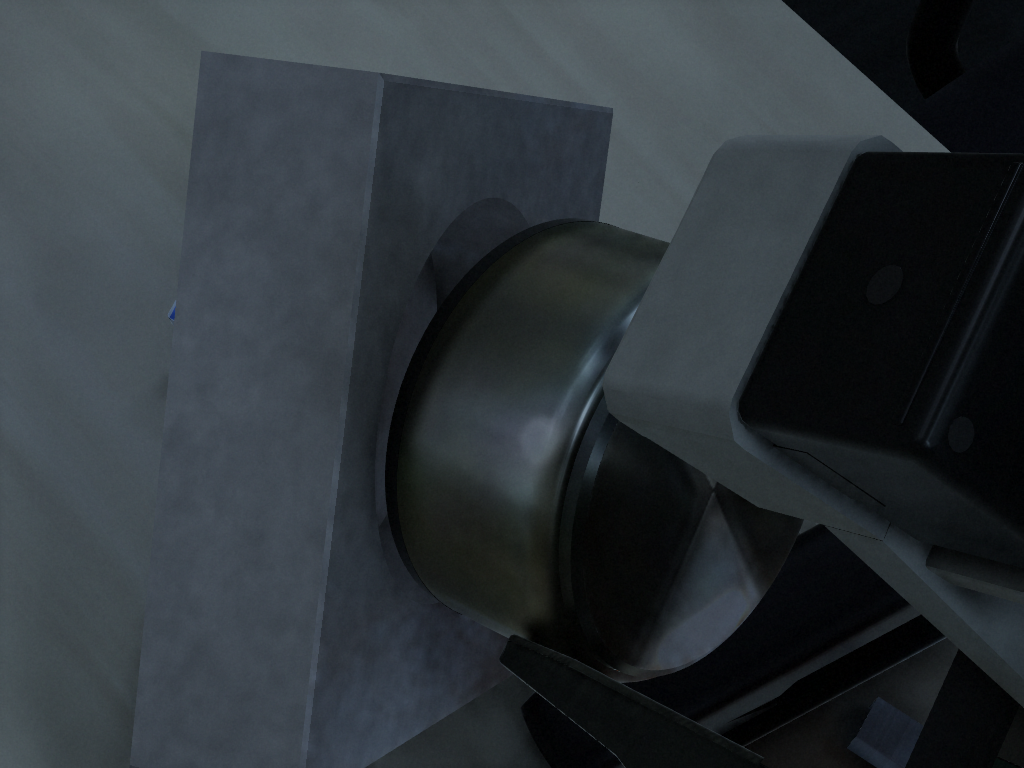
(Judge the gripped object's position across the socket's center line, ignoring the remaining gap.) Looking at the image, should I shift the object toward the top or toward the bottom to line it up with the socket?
Shift it toward the top of the image.
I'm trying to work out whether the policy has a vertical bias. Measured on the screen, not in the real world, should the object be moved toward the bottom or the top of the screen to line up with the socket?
Top
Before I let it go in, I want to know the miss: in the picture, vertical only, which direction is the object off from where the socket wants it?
Down
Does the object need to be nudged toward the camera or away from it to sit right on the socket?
Away from it
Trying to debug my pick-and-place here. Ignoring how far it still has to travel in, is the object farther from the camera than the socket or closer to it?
Closer
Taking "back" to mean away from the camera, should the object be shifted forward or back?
back
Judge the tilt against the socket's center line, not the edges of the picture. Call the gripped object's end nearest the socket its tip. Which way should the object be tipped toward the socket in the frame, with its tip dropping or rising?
dropping
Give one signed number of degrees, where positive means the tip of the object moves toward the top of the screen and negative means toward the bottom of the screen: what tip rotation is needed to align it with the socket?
-9
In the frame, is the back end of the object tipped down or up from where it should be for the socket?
down
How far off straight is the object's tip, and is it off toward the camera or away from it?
19°, away from the camera
